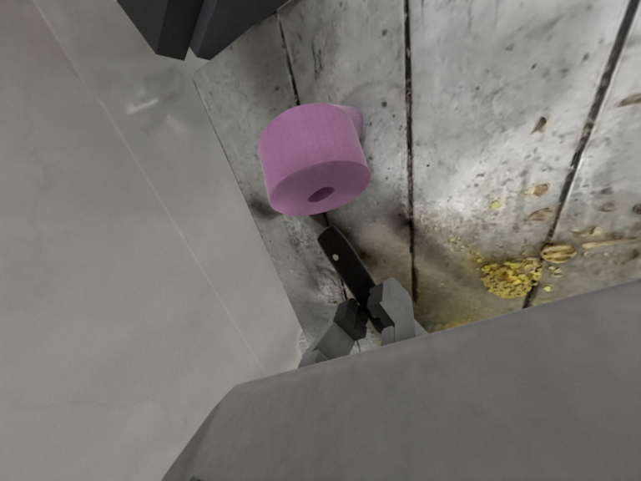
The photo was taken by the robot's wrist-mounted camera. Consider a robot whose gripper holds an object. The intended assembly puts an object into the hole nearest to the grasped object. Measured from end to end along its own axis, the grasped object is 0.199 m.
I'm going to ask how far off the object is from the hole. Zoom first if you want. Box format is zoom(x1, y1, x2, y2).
zoom(260, 140, 450, 330)
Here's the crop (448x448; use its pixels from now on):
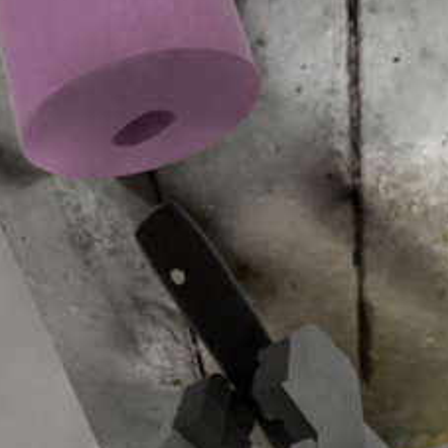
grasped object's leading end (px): (151, 212)
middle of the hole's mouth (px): (142, 129)
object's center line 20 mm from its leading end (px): (190, 272)
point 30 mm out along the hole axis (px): (169, 225)
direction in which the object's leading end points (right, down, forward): [-0.53, -0.83, 0.19]
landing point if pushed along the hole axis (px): (130, 133)
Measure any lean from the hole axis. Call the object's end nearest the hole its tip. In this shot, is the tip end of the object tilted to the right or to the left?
It's tilted to the left.
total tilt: 17.4 degrees
